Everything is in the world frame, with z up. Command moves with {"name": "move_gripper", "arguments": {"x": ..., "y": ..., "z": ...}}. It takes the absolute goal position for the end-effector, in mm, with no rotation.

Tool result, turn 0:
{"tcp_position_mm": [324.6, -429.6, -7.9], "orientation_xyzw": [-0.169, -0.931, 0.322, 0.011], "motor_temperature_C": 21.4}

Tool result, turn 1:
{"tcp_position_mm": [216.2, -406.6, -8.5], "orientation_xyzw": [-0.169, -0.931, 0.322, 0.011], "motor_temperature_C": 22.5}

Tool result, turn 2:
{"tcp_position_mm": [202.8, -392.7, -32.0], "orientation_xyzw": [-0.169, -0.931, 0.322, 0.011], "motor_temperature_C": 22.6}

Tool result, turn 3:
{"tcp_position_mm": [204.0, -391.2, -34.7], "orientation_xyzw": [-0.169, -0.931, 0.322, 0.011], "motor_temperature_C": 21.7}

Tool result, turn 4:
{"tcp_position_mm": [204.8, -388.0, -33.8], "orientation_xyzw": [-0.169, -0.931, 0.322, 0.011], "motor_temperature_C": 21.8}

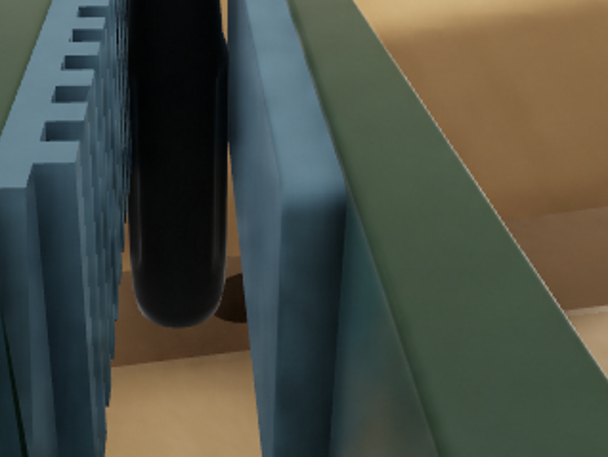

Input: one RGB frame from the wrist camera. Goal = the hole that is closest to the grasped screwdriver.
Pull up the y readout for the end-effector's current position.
-388.0 mm

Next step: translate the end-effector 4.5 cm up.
{"name": "move_gripper", "arguments": {"x": 204.8, "y": -388.0, "z": 11.2}}
